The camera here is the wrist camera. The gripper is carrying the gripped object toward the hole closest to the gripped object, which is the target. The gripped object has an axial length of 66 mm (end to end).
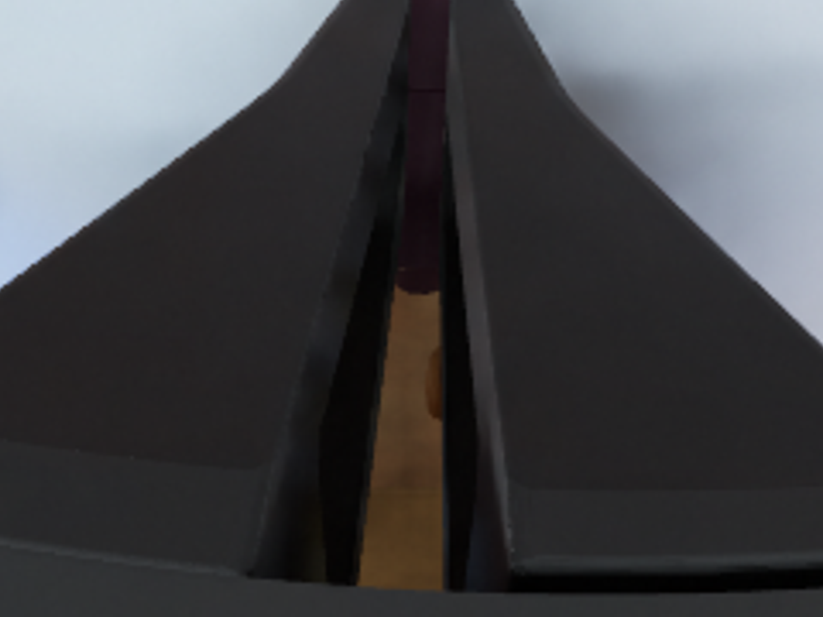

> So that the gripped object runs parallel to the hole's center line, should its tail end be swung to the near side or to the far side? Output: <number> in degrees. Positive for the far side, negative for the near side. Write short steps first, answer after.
If it were straight, the gripped object would be seen about 51° from end-on
It's seen about 50° from end-on
Its tail end leans 51 - 50 = 1° to the near side, so its leading end points to the far side
=> +1

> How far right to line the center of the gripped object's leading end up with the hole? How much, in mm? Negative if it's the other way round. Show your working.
Leading end at [420, 280], hole at [472, 381]
Gap along the axis ≈ 14.9 mm
Pushed straight in, it lands at [429, 382]
Its miss has a component of 43.0 px left
Scale that way ≈ 9.13 px/mm
Offset = 43.0 / 9.13 = 4.7 mm
=> +4.7

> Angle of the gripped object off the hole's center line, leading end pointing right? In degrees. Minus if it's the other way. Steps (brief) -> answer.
Leading end at [420, 280]
30 mm back along its center line: [430, 32]
If it were straight, that would be at [399, 30]
The difference has a component of 31.3 px right
At about 10.76 px/mm, that's 31.3 / 10.76 = 2.9 mm
Its tail end leans asin(2.9 / 30) = 6° that way, so its leading end points left
=> -6
